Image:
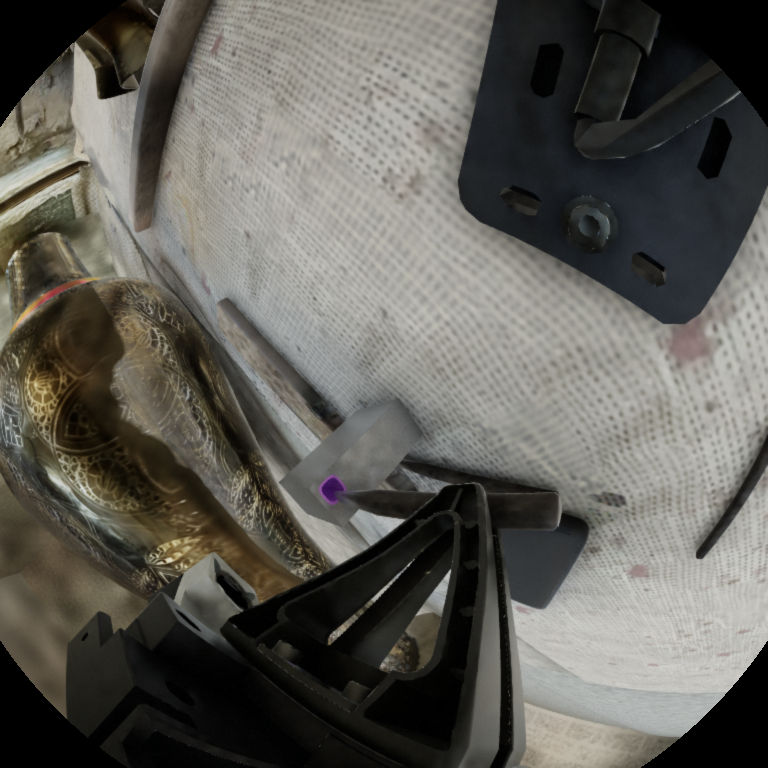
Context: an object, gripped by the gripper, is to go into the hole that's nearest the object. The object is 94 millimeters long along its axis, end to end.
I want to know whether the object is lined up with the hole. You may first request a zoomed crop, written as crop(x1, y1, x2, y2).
crop(300, 440, 400, 540)
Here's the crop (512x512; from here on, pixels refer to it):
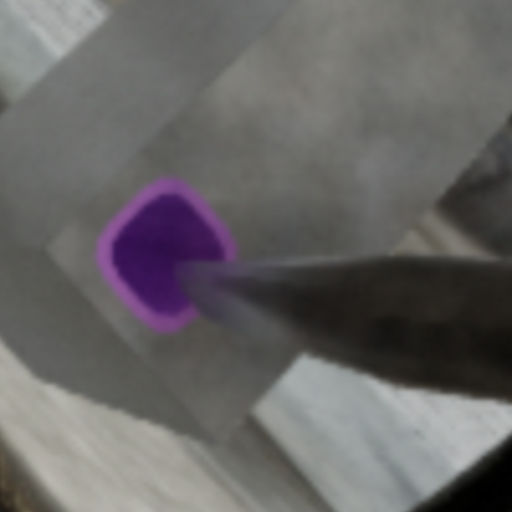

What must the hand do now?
Swing the object's back end 9 degrees toward the camera, pivoting on its leading end. Shift the object 2.8 mm up in the image and 2.1 mm toward the camera. Then guide it straight in.
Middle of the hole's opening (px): (168, 255)
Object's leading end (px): (197, 292)
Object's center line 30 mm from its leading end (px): (440, 323)
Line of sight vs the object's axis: 37 degrees
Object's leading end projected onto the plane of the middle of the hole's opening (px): (183, 289)
